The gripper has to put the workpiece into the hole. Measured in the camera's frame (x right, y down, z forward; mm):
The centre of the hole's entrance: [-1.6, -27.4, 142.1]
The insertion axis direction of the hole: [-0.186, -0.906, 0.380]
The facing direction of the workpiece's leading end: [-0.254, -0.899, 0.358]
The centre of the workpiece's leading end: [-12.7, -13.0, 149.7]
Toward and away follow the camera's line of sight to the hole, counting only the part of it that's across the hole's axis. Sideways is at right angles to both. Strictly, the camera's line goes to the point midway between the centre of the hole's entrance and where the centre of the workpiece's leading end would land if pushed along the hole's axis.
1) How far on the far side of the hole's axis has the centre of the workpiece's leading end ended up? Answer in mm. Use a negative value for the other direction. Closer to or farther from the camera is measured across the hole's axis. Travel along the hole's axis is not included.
11.8
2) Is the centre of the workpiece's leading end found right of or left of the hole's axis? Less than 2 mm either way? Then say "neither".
Left
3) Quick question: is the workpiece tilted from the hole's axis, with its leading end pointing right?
No
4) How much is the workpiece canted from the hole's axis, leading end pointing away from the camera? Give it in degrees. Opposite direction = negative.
-1
